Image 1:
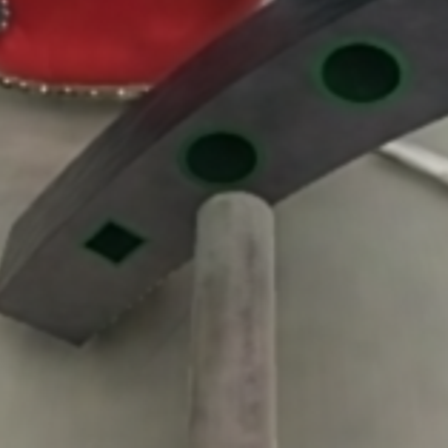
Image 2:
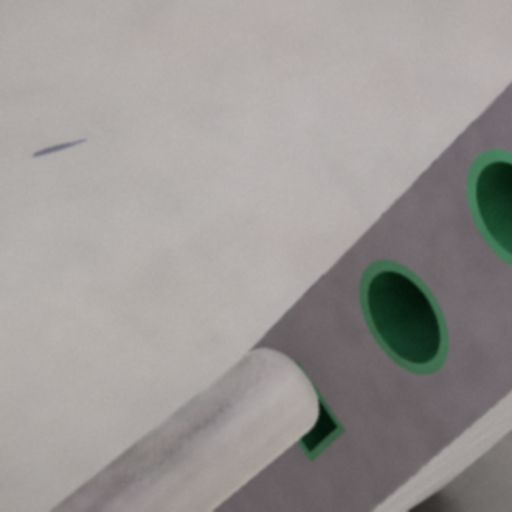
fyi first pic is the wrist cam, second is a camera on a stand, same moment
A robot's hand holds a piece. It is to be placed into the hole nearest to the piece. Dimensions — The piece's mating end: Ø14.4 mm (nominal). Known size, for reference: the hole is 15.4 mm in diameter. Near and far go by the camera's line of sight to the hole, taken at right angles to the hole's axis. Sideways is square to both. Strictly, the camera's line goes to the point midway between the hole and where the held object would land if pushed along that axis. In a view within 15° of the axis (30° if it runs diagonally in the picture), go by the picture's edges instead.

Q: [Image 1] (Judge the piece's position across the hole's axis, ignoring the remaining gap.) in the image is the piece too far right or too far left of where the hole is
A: too far right
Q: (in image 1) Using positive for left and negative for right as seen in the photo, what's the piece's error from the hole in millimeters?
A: -3.0 mm
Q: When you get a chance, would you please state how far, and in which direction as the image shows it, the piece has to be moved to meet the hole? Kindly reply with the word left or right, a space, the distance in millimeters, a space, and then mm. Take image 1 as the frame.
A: left 3.0 mm
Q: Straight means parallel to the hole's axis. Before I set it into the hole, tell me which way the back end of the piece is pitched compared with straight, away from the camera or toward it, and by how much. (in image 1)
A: Away from the camera by 10.0°
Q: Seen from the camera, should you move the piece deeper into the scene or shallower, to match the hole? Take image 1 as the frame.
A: Deeper
